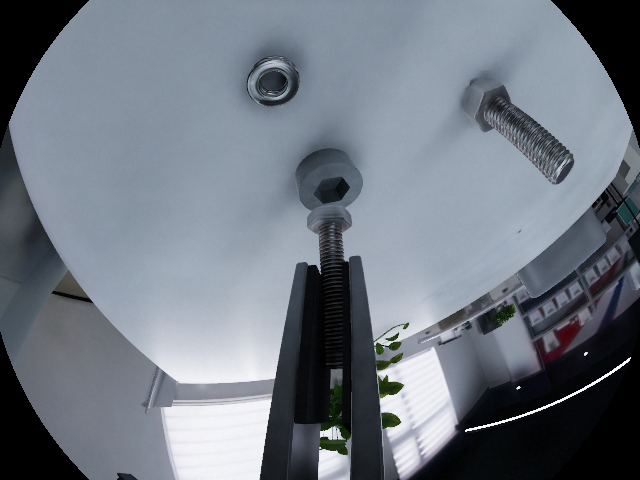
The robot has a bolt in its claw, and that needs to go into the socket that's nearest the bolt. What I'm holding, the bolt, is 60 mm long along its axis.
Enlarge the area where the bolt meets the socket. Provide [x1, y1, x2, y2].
[120, 110, 460, 450]
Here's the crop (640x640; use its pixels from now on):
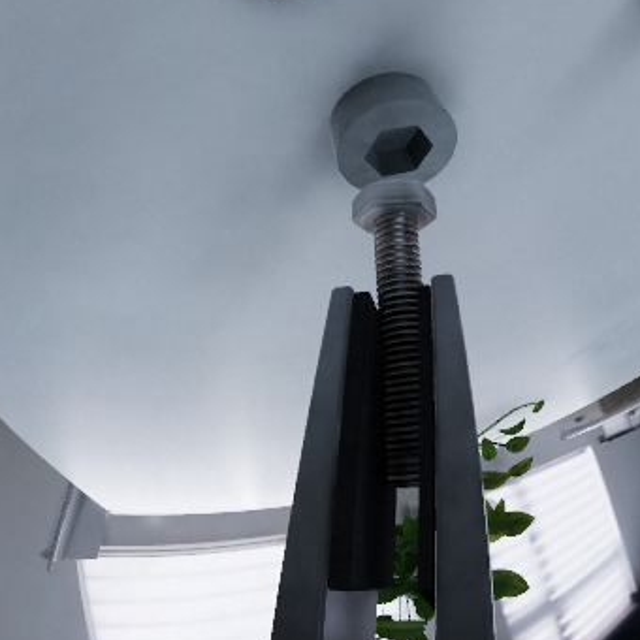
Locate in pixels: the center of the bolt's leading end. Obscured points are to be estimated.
[393, 197]
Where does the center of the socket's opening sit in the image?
[399, 151]
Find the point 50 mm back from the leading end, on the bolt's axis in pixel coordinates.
[409, 433]
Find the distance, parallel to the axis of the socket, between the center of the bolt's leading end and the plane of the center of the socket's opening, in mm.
22.4 mm
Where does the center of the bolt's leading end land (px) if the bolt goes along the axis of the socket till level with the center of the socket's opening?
[371, 134]
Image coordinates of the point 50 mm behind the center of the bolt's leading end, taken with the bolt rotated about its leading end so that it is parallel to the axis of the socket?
[467, 419]
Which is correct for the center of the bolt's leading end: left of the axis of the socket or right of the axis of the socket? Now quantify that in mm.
left, 5.3 mm
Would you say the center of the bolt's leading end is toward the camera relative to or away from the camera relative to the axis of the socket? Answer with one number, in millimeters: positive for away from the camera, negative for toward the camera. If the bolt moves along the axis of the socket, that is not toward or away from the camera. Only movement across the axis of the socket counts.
-9.5
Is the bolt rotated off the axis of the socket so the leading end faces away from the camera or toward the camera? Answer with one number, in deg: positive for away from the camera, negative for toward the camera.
-9
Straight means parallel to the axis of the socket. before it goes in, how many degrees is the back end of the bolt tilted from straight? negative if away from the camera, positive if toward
-9°
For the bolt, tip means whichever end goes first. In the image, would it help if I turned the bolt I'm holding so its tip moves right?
No
